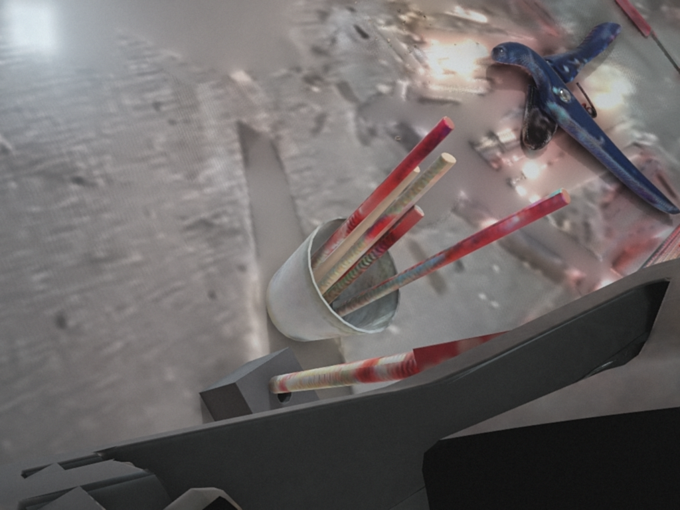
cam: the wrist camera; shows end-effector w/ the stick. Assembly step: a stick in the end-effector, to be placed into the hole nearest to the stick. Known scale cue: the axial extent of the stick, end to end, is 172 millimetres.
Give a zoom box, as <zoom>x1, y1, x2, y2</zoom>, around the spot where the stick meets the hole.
<zoom>230, 340, 330, 440</zoom>
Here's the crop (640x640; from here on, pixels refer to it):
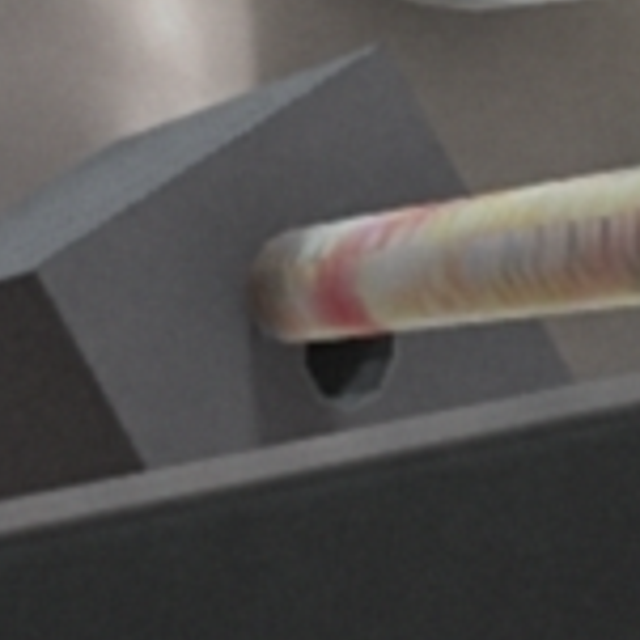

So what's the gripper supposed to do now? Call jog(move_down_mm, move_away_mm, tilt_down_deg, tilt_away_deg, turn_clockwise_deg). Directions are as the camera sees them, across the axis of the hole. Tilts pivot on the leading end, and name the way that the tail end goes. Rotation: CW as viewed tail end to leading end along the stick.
jog(3.4, 3.4, -2, 2, 0)
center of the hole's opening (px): (349, 340)
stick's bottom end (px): (283, 286)
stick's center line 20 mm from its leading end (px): (430, 265)
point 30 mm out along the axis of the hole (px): (610, 289)

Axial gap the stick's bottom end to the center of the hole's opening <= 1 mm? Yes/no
yes
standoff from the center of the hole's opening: 0.7 mm
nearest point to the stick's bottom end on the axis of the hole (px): (354, 339)
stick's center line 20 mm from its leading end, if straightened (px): (444, 248)
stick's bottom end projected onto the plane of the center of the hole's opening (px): (279, 288)
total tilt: 3 degrees
